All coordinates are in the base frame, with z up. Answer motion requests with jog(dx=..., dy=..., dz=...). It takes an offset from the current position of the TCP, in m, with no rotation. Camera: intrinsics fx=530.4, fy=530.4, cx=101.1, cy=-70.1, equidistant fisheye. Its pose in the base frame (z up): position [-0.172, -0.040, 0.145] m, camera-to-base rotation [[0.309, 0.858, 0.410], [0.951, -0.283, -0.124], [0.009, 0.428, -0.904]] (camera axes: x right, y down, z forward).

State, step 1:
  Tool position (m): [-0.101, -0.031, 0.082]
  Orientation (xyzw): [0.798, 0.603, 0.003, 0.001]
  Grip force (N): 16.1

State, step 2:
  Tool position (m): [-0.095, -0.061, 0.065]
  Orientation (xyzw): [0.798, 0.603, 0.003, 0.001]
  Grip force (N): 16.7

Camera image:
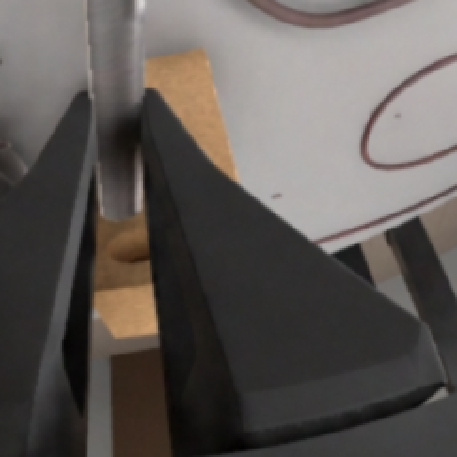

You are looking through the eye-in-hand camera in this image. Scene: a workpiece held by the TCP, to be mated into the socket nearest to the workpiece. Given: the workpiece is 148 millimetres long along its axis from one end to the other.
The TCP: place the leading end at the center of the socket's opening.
jog(dx=0.003, dy=0.003, dz=0.009)
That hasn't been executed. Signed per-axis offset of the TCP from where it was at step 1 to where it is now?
[0.006, -0.030, -0.017]
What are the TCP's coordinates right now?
[-0.095, -0.061, 0.065]
